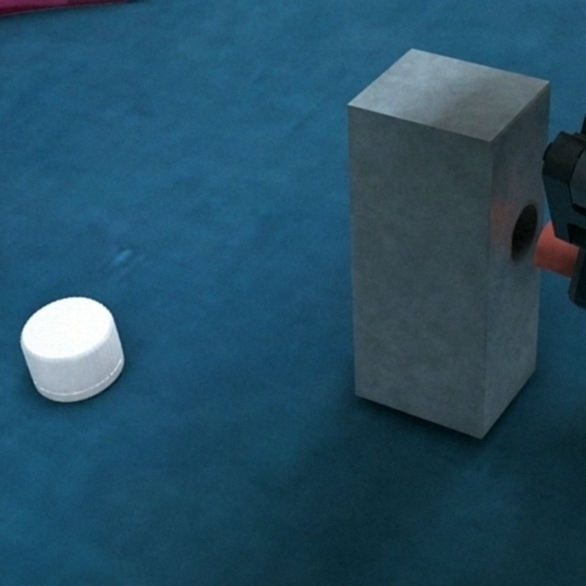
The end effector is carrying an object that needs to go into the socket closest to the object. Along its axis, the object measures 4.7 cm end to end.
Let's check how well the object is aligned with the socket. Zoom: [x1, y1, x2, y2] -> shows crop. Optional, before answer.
[476, 180, 586, 290]
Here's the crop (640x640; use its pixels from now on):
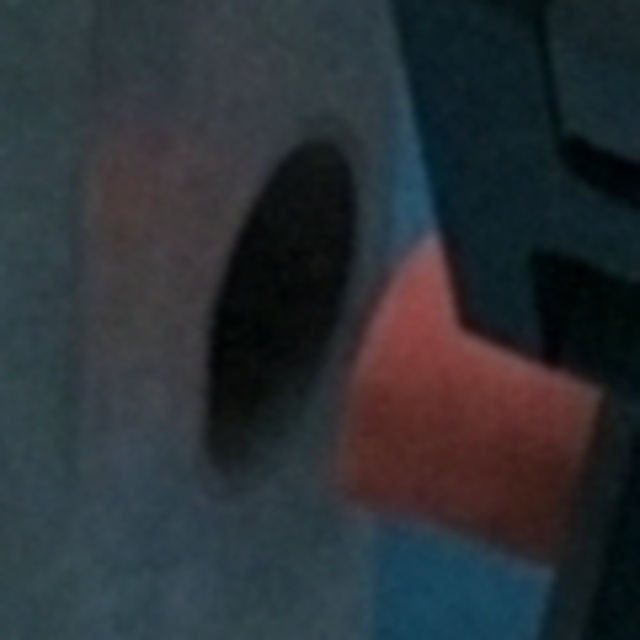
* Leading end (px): x=403, y=368
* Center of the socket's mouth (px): x=280, y=303
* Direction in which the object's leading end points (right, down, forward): [-0.84, -0.33, 0.43]
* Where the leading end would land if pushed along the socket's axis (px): x=280, y=333
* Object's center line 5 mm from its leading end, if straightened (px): x=492, y=394
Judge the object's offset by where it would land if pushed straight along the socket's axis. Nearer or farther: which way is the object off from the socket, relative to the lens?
Farther
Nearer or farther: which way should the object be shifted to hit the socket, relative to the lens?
Nearer
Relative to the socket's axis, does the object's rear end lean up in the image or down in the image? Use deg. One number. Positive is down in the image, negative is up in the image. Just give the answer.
3.1
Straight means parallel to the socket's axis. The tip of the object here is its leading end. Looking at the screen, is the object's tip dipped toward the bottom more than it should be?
No
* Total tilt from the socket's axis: 3.3 degrees
